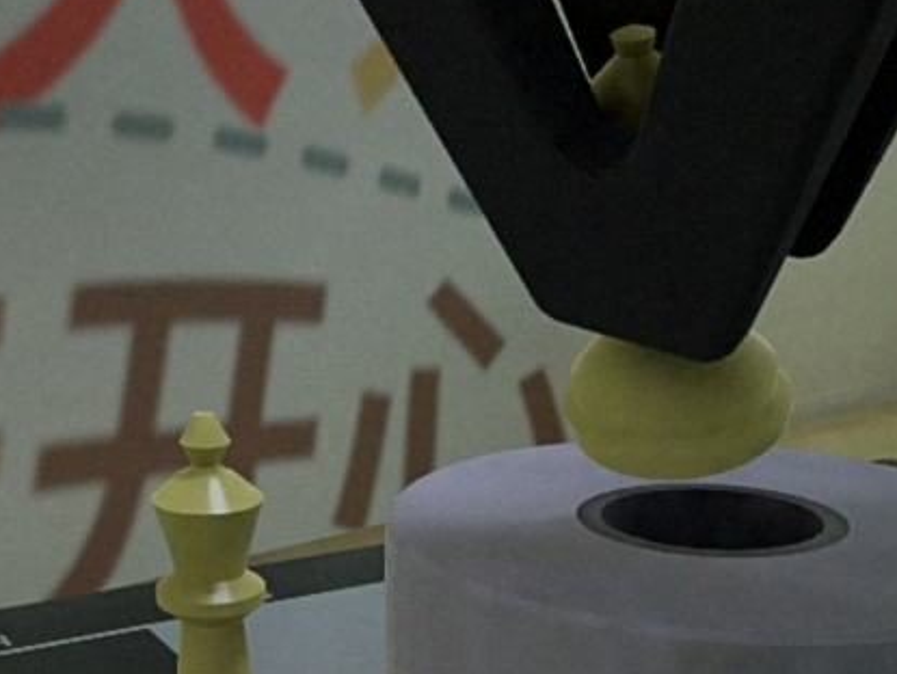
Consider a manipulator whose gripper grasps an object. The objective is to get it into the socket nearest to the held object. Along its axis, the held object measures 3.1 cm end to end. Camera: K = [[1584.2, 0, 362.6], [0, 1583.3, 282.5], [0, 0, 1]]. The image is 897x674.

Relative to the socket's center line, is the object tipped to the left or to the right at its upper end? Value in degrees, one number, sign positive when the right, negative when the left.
-5
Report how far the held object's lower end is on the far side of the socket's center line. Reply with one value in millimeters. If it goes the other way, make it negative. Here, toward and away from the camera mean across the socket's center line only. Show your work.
Lower end at (678, 415), socket at (711, 517)
Gap along the axis ≈ 9.5 mm
Pushed straight in, it lands at (674, 536)
Its miss has a component of 21.3 px nearer to the camera
Scale that way ≈ 3.71 px/mm
Offset = 21.3 / 3.71 = 5.7 mm
Answer: -5.7
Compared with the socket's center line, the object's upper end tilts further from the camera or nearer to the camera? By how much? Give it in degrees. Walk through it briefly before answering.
If it were straight, the object would be seen about 77° from end-on
It's seen about 54° from end-on
Its upper end leans 77 - 54 = 23° nearer to the camera, so its lower end points further from the camera
Answer: 23° nearer
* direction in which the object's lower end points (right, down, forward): [0.16, 0.85, 0.50]
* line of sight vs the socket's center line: 74°
